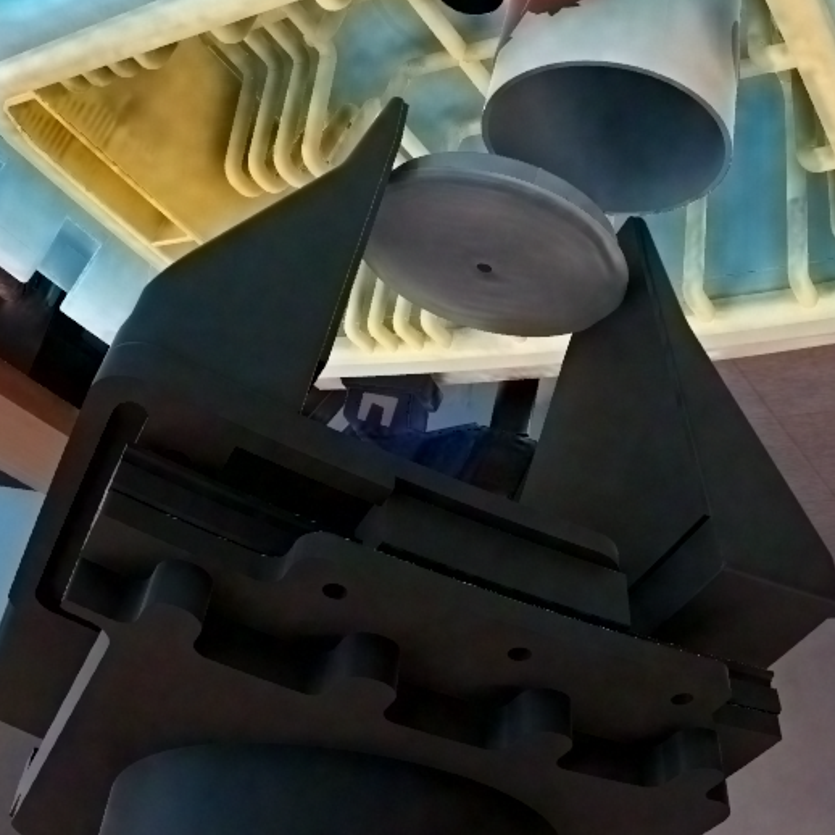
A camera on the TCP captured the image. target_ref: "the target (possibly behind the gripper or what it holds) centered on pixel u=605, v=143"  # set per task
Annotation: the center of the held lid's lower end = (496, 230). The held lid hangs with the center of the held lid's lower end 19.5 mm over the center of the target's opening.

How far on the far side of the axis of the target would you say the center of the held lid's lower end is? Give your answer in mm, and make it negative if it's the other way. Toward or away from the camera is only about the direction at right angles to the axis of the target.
3.0

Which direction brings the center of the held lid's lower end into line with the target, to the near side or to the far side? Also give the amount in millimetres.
3.0 mm to the near side

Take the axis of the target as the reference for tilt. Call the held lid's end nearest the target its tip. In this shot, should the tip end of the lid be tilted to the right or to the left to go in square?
It should be tilted to the left.

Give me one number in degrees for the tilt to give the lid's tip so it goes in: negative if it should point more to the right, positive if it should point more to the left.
+3.4°

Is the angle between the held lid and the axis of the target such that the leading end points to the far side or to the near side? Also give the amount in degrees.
2.1 degrees to the far side

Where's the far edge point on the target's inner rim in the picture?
(589, 208)

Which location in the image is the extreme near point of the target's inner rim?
(623, 65)

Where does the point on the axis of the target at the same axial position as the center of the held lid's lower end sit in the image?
(591, 237)

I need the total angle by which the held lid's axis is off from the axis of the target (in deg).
4.0

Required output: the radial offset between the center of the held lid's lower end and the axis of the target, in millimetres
15.9
